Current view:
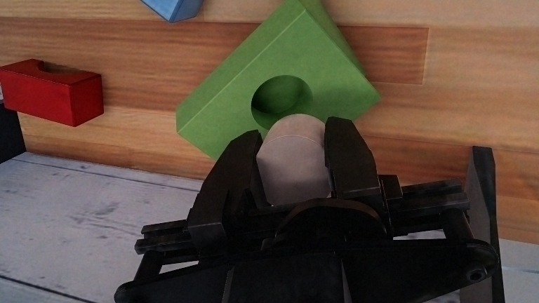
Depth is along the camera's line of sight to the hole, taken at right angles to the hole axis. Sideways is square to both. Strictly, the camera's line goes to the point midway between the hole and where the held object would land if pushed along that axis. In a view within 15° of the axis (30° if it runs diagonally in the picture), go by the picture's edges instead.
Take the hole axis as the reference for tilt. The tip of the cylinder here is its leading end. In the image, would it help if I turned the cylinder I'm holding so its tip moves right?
No
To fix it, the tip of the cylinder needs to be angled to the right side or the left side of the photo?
It needs to be angled to the left side.
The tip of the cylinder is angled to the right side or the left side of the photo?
It is angled to the right side.
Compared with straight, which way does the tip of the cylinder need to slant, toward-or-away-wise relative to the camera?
Toward the camera
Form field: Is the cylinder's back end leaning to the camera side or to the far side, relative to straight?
The back end leans 22° to the camera side.
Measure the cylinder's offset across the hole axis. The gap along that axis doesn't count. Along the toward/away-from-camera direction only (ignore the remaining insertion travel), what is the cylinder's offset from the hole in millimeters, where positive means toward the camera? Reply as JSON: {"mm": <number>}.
{"mm": -2.4}
